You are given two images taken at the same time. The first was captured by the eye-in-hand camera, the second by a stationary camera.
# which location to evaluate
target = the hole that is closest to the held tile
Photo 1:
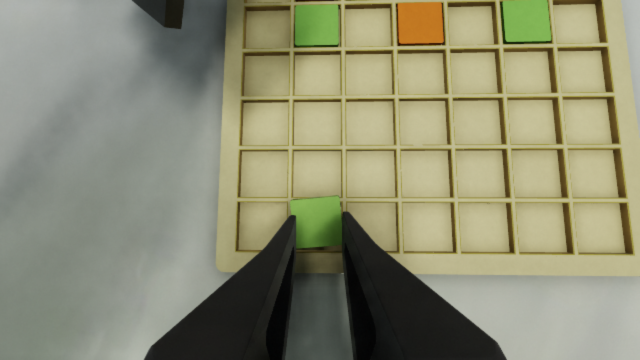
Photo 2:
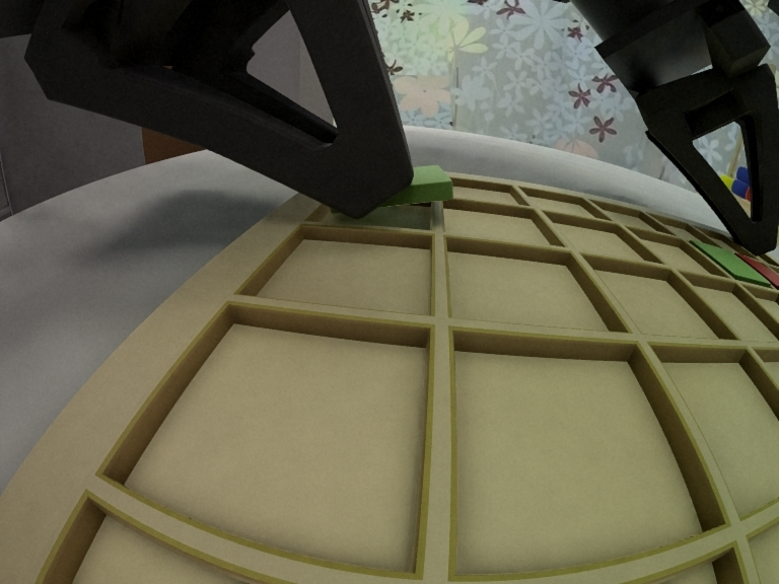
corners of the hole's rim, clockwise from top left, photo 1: (292, 202), (341, 202), (342, 252), (291, 251)
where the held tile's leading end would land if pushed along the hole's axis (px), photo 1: (317, 220)
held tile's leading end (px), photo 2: (392, 193)
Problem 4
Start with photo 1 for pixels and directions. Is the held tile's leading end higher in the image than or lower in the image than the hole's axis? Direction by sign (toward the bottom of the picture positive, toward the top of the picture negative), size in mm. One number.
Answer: -3.4
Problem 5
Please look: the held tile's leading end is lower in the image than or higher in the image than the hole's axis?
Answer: higher
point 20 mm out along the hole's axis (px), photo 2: (380, 121)
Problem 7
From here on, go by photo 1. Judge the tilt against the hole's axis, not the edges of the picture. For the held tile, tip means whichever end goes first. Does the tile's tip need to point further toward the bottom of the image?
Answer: Yes
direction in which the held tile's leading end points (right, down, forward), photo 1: [0.05, -0.09, 0.99]
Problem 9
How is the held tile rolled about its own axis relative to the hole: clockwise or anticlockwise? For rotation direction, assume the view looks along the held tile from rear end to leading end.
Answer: anticlockwise
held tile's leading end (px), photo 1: (317, 220)
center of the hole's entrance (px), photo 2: (377, 205)
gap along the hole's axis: 3.3 mm
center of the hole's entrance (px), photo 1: (316, 226)
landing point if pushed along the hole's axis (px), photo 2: (391, 207)
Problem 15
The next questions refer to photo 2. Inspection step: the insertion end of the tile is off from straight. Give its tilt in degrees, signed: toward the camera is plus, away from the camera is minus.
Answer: 2.9°
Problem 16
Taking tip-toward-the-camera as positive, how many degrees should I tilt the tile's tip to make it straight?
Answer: -2.9 degrees
